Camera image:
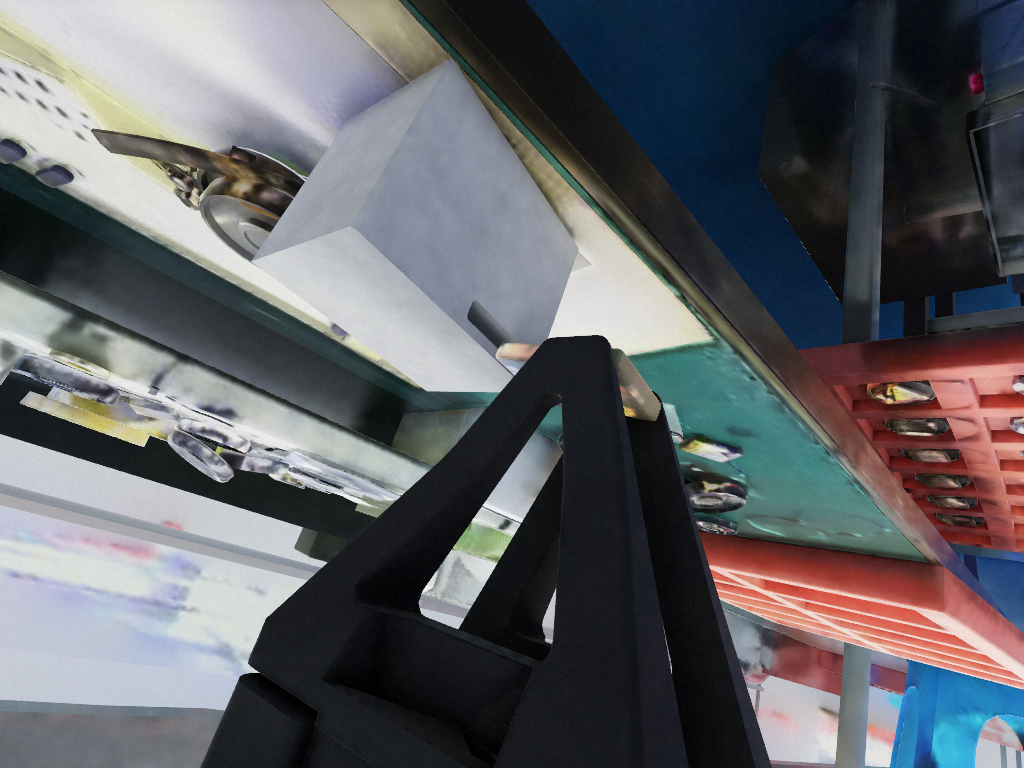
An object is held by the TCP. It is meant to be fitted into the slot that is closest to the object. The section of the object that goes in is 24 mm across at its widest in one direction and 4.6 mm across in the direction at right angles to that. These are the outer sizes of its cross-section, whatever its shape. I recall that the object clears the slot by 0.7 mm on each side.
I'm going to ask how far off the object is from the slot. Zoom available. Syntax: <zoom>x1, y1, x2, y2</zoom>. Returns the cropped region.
<zoom>460, 220, 730, 490</zoom>
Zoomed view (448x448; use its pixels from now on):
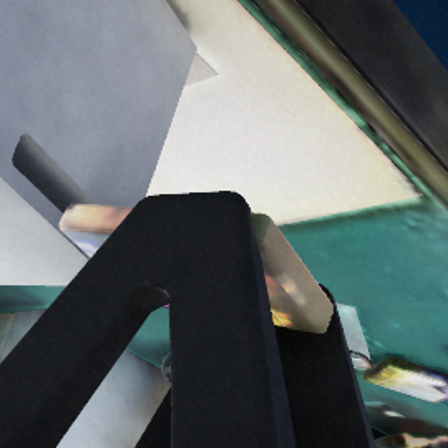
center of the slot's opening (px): [65, 194]
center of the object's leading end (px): [103, 256]
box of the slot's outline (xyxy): [9, 129, 113, 251]
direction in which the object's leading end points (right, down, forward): [-0.74, -0.10, 0.67]
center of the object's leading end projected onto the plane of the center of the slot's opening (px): [73, 256]
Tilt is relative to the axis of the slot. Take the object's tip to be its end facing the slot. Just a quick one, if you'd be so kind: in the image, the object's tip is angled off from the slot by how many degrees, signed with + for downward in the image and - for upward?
-5°
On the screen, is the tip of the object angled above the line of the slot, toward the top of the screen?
Yes
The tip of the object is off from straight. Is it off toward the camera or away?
away
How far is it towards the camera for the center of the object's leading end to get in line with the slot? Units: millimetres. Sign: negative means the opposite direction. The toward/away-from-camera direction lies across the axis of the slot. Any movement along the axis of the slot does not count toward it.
1.2
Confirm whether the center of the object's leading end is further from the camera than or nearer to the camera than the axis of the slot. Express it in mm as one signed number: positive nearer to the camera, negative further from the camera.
-1.2
